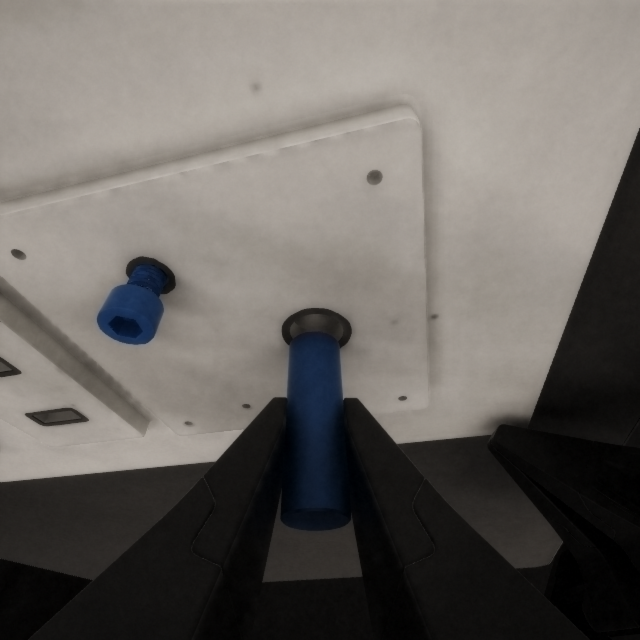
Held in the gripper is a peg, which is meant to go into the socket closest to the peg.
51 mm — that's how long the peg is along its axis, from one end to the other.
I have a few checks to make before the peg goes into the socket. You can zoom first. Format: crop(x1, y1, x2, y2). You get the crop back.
crop(120, 310, 440, 630)
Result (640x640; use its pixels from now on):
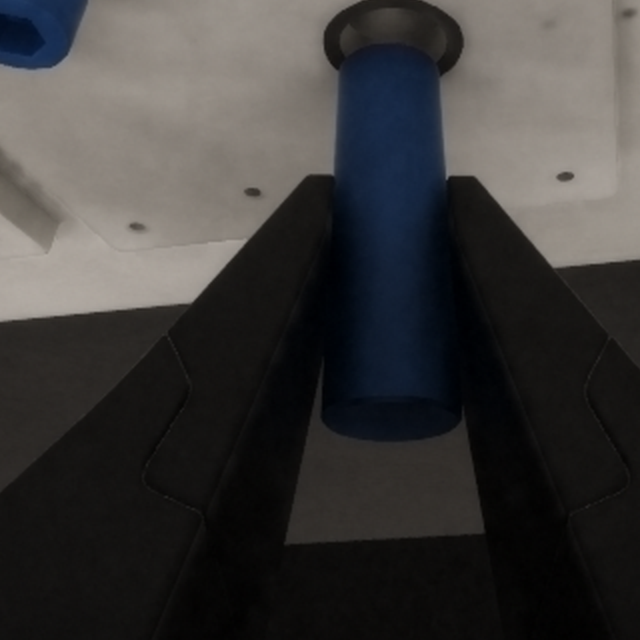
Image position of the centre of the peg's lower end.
(388, 74)
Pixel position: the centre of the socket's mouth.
(393, 45)
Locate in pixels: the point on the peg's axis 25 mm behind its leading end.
(388, 215)
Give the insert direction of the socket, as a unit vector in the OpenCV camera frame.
[0.00, -0.73, 0.69]
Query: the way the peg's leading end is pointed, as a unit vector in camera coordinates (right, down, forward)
[-0.01, -0.72, 0.69]
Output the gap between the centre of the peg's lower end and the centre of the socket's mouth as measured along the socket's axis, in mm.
1.3
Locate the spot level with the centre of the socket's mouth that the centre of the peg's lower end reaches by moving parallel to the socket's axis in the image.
(389, 67)
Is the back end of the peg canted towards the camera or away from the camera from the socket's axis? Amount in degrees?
0.4° towards
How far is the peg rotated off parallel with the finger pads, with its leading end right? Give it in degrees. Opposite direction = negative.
-0.7
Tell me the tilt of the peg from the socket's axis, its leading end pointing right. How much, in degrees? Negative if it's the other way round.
-0.5
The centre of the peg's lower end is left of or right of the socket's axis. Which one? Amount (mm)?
0.6 mm left
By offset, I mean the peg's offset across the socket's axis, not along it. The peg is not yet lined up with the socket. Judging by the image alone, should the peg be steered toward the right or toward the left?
Toward the right
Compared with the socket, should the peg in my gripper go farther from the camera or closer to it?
It should go closer to the camera.
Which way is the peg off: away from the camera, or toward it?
away
